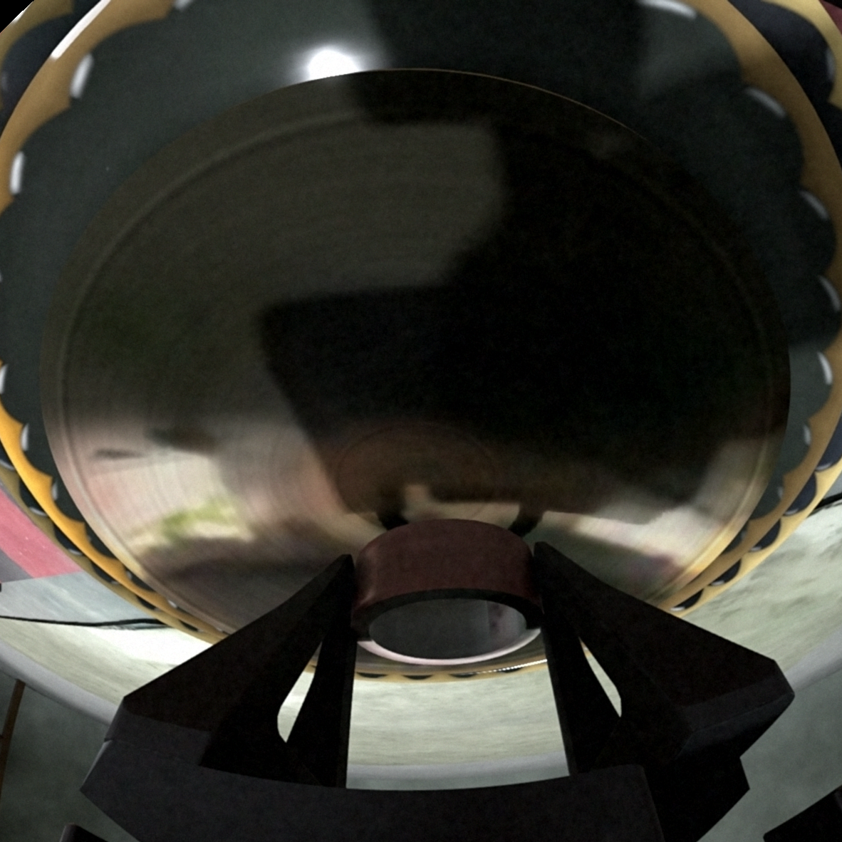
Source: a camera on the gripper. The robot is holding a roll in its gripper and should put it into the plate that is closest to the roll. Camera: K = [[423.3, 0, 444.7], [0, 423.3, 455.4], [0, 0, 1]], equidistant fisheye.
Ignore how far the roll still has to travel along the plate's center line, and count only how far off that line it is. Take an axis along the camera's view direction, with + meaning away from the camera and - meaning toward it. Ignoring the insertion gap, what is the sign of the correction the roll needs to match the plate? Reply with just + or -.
-
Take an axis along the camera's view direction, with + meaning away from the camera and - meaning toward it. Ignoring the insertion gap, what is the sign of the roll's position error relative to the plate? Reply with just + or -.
+
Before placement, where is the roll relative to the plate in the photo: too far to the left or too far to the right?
It's too far to the right.
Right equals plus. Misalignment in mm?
9.2 mm
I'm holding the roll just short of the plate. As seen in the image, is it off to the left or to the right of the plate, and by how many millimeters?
To the right, 9.2 mm
